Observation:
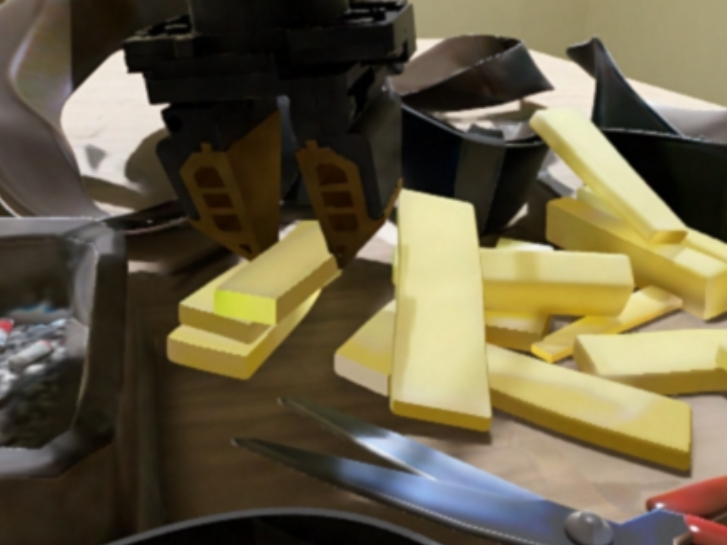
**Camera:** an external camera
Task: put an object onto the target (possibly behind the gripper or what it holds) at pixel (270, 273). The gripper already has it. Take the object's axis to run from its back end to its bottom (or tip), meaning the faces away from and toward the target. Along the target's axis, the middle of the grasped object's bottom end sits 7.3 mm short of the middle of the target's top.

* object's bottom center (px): [297, 277]
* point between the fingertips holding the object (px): [307, 261]
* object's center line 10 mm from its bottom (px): [295, 251]
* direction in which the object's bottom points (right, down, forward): [0.06, 0.99, 0.12]
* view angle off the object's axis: 72.2°
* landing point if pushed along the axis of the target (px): [296, 294]

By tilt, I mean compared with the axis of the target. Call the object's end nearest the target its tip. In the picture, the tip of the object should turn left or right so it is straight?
left

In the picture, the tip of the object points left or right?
right

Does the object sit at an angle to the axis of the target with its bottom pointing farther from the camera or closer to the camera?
closer

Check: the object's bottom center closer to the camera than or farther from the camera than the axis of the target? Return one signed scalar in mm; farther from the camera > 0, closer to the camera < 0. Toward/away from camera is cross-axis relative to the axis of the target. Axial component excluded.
-18

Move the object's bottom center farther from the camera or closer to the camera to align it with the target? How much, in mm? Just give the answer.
18 mm farther

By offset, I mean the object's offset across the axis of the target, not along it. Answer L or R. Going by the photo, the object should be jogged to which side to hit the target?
L

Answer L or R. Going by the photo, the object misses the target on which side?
R
